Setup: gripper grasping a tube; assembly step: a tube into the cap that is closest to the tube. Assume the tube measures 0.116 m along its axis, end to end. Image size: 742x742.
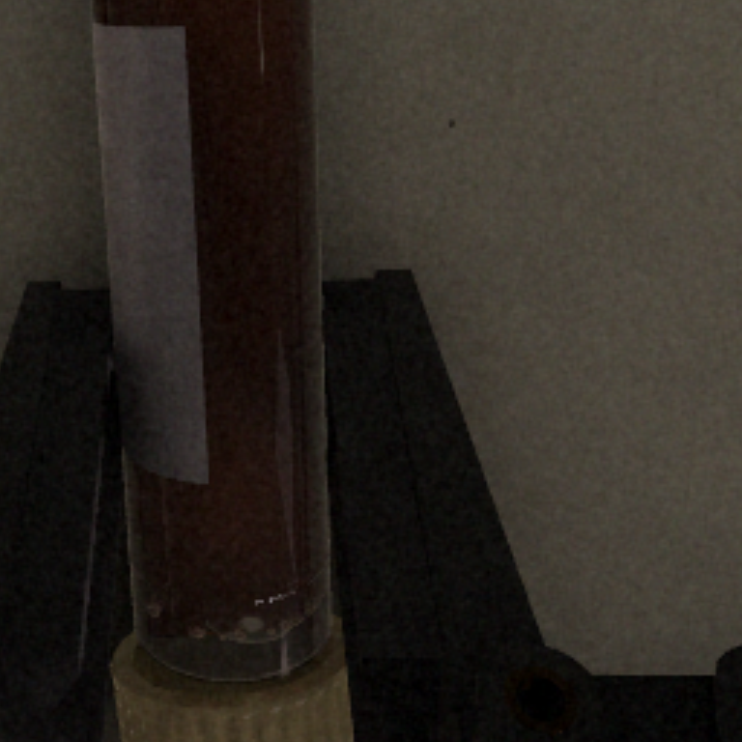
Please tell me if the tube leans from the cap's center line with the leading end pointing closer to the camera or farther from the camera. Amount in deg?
farther, 12°
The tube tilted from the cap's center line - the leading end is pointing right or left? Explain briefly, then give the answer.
Leading end at (232, 620)
50 mm back along its center line: (215, 282)
If it were straight, that would be at (186, 267)
The difference has a component of 26.3 px right
At about 7.46 px/mm, that's 26.3 / 7.46 = 3.5 mm
Its rear end leans asin(3.5 / 50) = 4° that way, so its leading end points left
So: left
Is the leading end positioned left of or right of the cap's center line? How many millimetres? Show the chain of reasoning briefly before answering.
Leading end at (232, 620), cap at (232, 648)
Gap along the axis ≈ 3.8 mm
Pushed straight in, it lands at (235, 647)
Its miss has a component of 3.3 px right
Scale that way ≈ 7.16 px/mm
Offset = 3.3 / 7.16 = 0.5 mm
So: right, 0.5 mm
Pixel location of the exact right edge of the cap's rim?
(333, 636)
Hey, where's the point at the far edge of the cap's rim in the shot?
(227, 607)
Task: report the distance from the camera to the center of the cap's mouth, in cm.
18.1 cm
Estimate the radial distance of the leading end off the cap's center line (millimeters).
0.5 mm
